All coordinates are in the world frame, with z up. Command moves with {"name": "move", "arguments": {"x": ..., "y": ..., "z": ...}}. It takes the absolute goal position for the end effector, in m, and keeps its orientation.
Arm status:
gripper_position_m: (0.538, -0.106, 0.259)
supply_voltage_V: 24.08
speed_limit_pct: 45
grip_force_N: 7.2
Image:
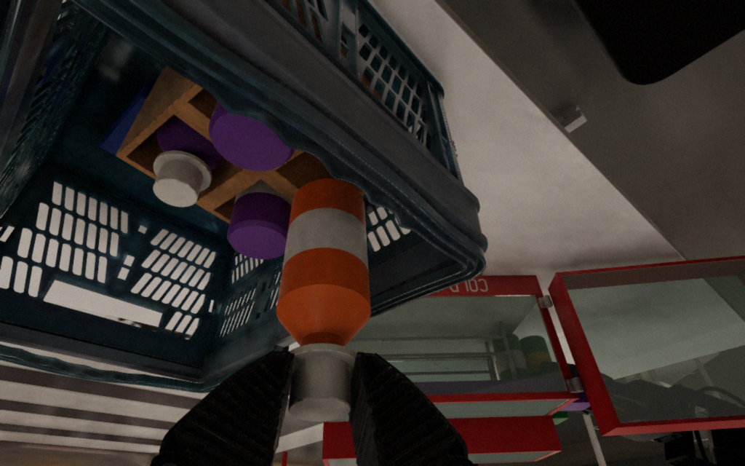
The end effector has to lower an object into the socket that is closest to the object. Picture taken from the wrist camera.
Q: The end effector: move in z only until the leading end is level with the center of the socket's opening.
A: {"name": "move", "arguments": {"x": 0.538, "y": -0.106, "z": 0.232}}
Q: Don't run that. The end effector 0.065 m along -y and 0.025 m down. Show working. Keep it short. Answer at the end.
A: Now at (0.538, -0.106, 0.259)
Move by (0.000, -0.065, -0.025)
x: 0.538 + 0.000 = 0.538
y: -0.106 - 0.065 = -0.171
z: 0.259 - 0.025 = 0.234
Final answer: {"name": "move", "arguments": {"x": 0.538, "y": -0.171, "z": 0.234}}
